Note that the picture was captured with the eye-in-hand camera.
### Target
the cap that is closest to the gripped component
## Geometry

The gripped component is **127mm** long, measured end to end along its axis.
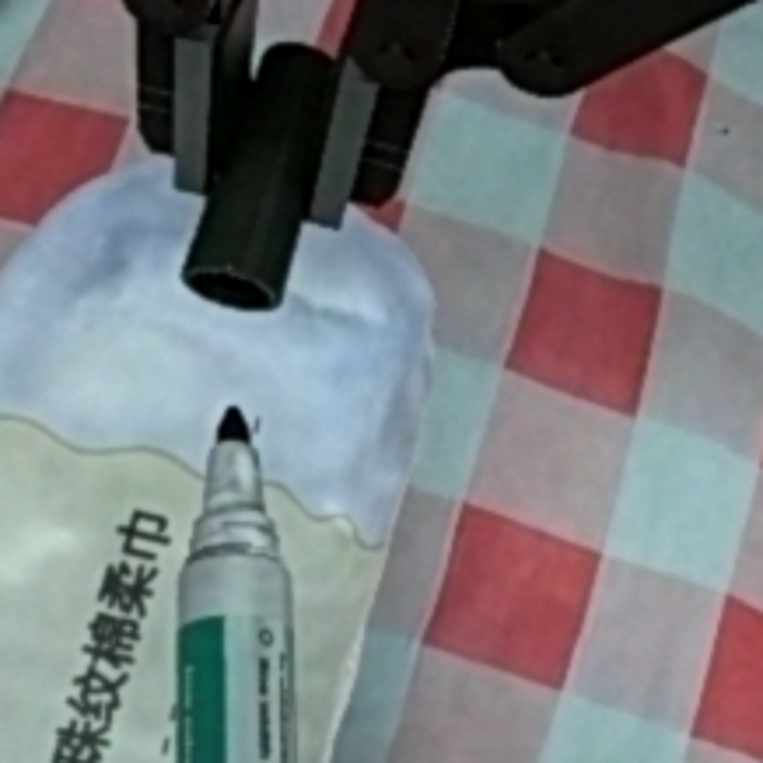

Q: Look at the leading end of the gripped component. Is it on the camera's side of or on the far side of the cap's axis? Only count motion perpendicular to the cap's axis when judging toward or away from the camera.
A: Camera's side

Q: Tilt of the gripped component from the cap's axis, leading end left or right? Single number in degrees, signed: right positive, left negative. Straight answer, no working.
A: -14.0

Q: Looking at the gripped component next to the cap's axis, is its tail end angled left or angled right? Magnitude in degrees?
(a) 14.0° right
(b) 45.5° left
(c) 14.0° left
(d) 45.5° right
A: a

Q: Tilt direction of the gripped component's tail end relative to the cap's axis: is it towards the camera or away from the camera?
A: Towards
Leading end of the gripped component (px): [233, 407]
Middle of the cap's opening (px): [230, 290]
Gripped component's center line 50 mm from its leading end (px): [236, 739]
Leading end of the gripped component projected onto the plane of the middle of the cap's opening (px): [268, 288]
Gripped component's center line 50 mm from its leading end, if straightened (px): [139, 739]
